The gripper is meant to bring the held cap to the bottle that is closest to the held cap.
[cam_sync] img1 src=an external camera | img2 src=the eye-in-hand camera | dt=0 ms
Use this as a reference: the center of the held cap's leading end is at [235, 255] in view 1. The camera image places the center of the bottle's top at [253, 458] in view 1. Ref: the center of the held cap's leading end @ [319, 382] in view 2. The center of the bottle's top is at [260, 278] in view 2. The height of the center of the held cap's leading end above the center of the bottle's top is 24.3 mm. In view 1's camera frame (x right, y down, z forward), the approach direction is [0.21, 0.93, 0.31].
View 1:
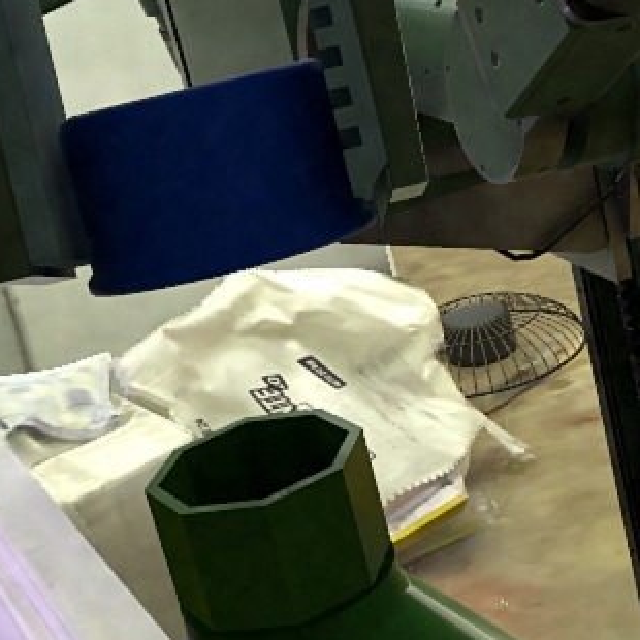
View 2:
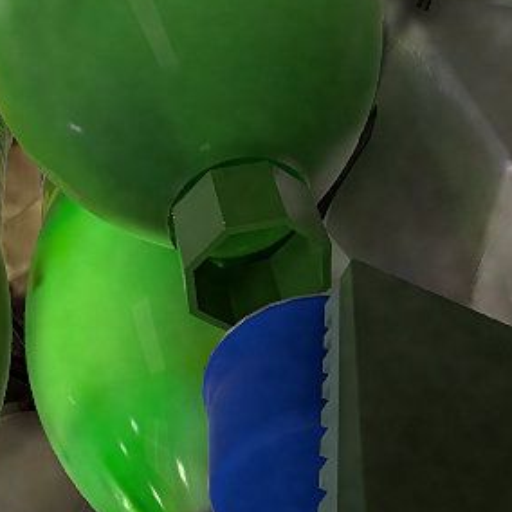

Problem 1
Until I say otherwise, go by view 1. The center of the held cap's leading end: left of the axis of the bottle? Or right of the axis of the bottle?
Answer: Right
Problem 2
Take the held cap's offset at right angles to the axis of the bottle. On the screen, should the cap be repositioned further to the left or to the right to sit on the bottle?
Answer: It should be repositioned further to the left.
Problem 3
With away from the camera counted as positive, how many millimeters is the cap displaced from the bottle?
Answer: -2.0 mm
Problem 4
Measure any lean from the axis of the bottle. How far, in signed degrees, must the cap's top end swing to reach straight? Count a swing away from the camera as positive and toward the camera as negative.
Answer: -10.2°
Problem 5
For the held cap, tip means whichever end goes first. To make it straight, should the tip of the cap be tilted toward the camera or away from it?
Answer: The tip should be tilted 10.2° away from the camera.
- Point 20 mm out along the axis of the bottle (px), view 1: [208, 295]
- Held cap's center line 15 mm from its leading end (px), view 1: [199, 119]
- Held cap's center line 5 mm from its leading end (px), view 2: [323, 411]
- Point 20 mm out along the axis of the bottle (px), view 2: [289, 377]
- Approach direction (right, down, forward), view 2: [-0.24, -0.55, 0.80]
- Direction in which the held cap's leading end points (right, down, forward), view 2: [-0.08, -0.50, 0.86]
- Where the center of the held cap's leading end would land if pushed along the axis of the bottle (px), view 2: [279, 261]
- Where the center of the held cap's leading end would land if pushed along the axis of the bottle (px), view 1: [289, 455]
